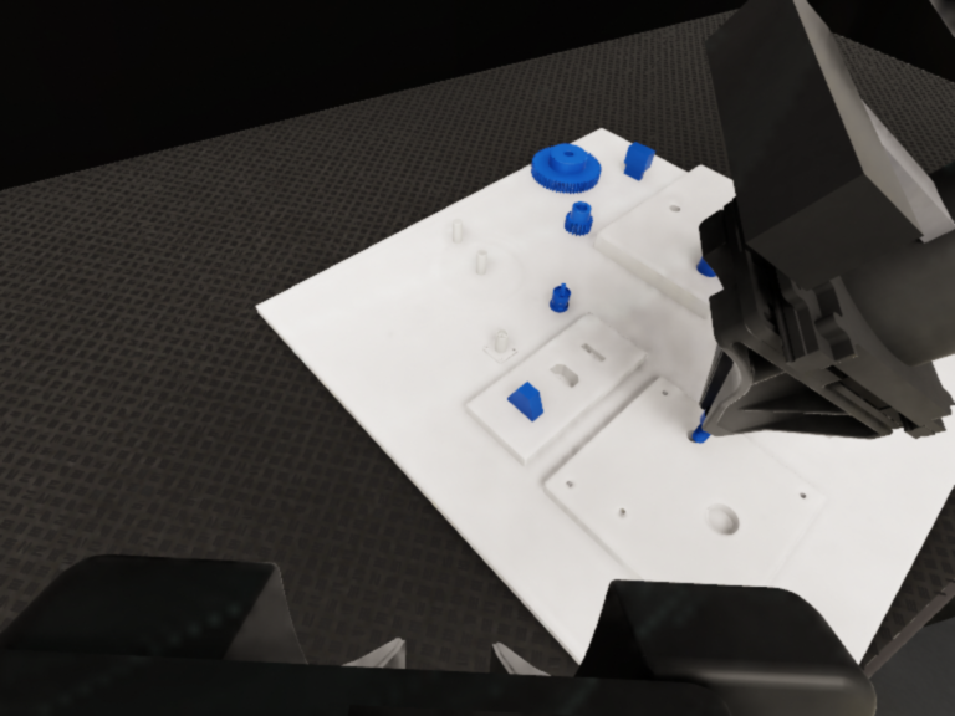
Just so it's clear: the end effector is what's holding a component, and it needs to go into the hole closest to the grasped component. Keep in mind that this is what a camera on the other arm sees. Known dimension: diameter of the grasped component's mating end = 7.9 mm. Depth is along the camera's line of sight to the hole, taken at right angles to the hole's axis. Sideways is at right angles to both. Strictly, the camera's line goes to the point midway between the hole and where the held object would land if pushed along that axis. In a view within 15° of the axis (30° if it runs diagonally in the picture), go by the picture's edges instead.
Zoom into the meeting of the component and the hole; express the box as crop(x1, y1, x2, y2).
crop(640, 390, 770, 520)
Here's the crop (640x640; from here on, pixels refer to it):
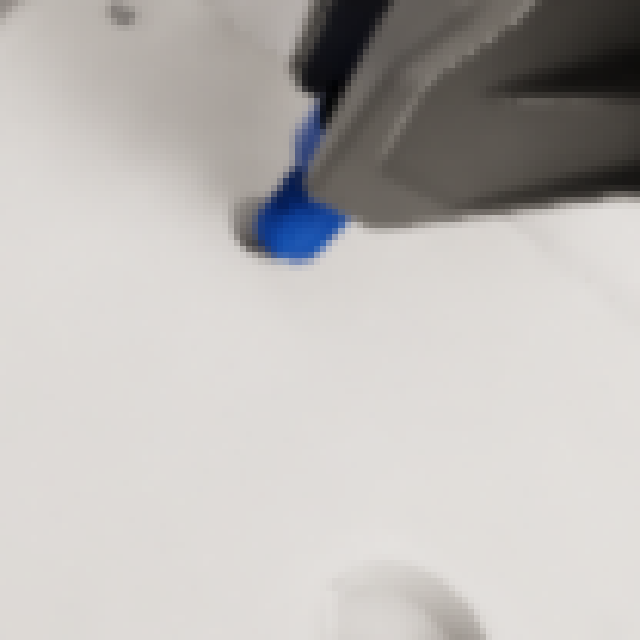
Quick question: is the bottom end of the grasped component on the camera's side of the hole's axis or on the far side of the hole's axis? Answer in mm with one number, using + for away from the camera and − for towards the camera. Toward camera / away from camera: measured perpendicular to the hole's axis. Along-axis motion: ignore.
-3
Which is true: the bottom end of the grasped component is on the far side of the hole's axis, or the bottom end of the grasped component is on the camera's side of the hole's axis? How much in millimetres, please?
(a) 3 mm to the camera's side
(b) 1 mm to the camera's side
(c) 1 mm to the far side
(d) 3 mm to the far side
a
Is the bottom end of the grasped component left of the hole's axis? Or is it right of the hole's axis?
right
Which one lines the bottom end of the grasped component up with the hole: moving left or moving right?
left
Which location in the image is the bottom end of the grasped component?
x=289, y=233
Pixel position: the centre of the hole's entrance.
x=266, y=227
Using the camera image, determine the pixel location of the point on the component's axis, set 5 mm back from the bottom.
x=304, y=214
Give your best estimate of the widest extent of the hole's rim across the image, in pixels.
78
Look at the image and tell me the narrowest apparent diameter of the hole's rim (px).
56
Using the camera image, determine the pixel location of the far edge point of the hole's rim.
x=282, y=204
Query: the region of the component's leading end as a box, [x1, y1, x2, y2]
[253, 201, 324, 265]
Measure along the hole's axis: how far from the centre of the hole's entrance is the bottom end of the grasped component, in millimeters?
5 mm
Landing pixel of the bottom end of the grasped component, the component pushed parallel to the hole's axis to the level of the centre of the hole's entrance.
x=272, y=256
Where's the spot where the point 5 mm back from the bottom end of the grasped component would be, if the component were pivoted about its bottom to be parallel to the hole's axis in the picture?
x=305, y=211
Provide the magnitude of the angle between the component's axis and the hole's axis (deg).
6
